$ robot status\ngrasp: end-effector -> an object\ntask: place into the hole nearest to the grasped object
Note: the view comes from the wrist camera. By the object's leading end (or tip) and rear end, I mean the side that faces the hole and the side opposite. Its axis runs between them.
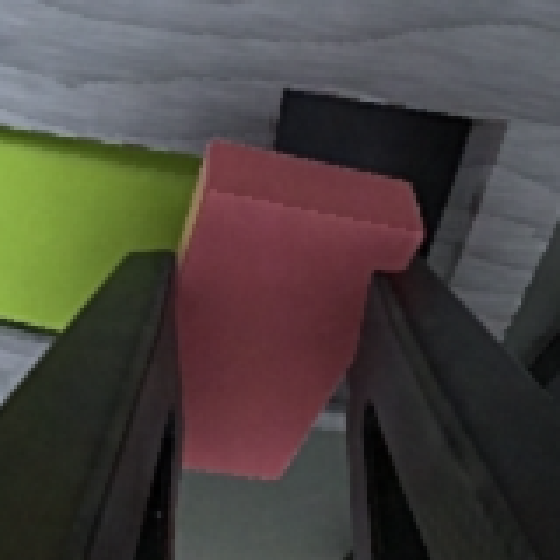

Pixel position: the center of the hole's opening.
[347, 284]
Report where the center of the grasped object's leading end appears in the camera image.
[251, 316]
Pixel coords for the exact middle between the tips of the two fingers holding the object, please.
[266, 288]
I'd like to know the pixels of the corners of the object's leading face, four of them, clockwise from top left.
[210, 133], [413, 178], [278, 432], [132, 410]
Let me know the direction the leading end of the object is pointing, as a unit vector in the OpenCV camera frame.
[-0.02, -0.56, 0.83]
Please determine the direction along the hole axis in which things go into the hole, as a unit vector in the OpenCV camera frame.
[0.07, -0.52, 0.85]
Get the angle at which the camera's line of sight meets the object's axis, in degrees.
48
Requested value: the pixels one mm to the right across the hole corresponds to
8.9
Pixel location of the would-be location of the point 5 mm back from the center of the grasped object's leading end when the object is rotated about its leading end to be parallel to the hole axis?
[247, 350]
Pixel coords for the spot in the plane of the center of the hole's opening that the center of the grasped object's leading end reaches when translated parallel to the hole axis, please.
[254, 282]
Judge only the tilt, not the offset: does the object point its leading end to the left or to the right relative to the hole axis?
Left
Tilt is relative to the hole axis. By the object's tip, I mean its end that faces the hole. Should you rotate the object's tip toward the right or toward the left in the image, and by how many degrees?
Toward the right, 5°
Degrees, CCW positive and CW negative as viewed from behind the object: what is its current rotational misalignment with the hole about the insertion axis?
-8°
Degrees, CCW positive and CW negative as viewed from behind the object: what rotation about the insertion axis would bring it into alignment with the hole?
8°
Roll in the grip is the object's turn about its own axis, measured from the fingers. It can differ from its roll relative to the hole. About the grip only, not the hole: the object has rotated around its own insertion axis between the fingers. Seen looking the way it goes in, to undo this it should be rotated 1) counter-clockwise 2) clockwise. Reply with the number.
1
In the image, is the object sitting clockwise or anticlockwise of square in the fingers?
clockwise
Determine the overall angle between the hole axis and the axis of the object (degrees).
6
